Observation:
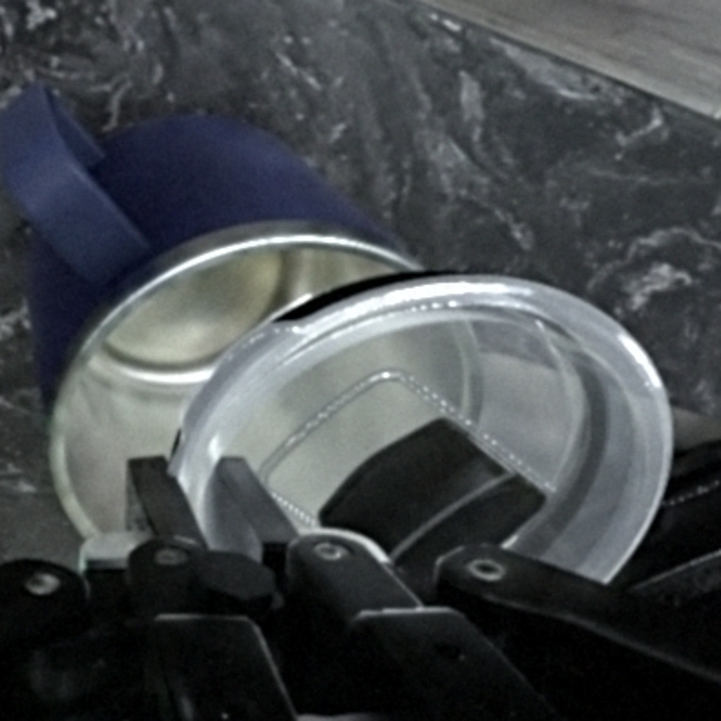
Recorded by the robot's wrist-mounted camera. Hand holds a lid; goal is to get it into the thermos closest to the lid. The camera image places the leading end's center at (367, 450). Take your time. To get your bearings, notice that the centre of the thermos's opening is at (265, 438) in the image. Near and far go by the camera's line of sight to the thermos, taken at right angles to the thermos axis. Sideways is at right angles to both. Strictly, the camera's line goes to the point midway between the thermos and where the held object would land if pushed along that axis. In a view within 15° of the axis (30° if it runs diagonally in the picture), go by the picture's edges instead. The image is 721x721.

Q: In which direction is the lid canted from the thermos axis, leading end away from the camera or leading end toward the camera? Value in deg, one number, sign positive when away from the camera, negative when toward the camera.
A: 2
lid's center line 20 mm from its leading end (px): (410, 511)
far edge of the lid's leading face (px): (438, 575)
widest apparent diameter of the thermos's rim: 418 px
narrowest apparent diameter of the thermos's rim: 323 px
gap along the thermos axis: 0.0067 m
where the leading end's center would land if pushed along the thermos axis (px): (354, 431)
